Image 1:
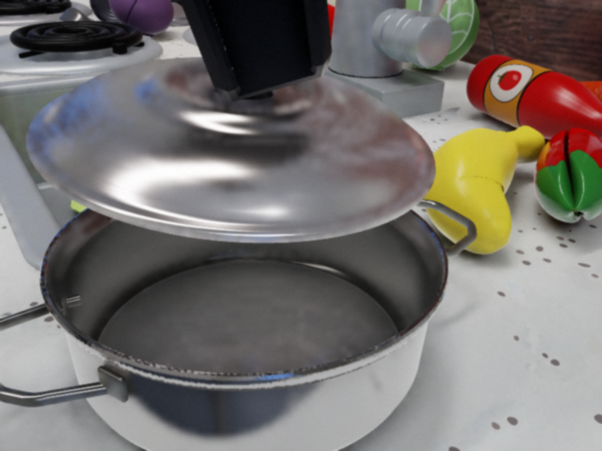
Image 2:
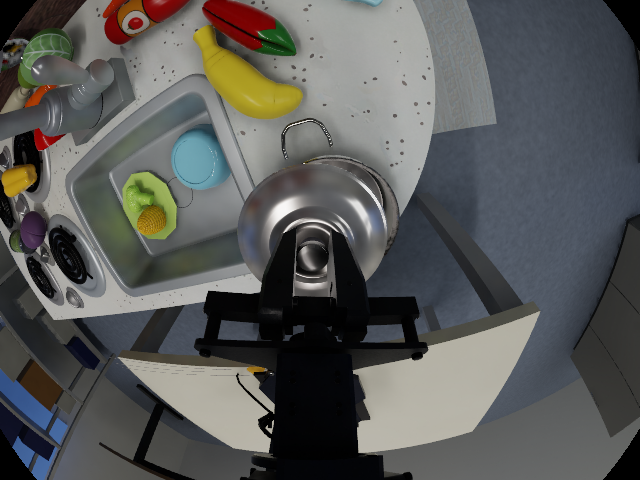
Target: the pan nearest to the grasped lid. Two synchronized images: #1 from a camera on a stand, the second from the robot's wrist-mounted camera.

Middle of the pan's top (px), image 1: [250, 241]
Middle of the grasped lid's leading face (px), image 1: [240, 137]
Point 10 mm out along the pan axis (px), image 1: [249, 205]
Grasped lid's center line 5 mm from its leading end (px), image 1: [241, 119]
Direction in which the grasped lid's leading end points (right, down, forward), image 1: [-0.12, 0.85, 0.51]
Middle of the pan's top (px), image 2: [332, 224]
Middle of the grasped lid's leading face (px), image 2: [312, 239]
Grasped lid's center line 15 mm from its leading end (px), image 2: [312, 250]
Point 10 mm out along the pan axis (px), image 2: [332, 231]
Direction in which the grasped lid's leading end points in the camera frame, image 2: [-0.02, -0.43, 0.90]
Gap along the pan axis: 23.0 mm
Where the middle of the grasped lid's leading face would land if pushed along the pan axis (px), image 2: [315, 224]
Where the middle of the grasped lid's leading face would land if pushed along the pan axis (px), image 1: [241, 218]

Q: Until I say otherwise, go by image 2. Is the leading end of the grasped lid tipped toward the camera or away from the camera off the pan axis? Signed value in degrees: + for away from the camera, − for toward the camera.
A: 4

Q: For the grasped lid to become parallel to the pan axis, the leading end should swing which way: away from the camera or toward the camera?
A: Toward

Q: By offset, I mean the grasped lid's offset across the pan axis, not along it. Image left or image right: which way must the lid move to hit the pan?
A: Image right

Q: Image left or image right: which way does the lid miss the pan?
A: Image left

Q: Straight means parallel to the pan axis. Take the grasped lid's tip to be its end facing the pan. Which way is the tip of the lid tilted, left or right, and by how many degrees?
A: Left, 4 degrees

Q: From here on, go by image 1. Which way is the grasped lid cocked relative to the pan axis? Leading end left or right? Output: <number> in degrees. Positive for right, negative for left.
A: -5

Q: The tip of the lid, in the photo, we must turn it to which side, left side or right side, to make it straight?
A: right

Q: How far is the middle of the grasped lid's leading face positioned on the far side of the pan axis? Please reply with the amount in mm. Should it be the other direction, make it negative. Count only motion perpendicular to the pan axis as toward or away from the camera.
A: 12.5

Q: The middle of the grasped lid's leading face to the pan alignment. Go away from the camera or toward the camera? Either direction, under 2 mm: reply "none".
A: Toward
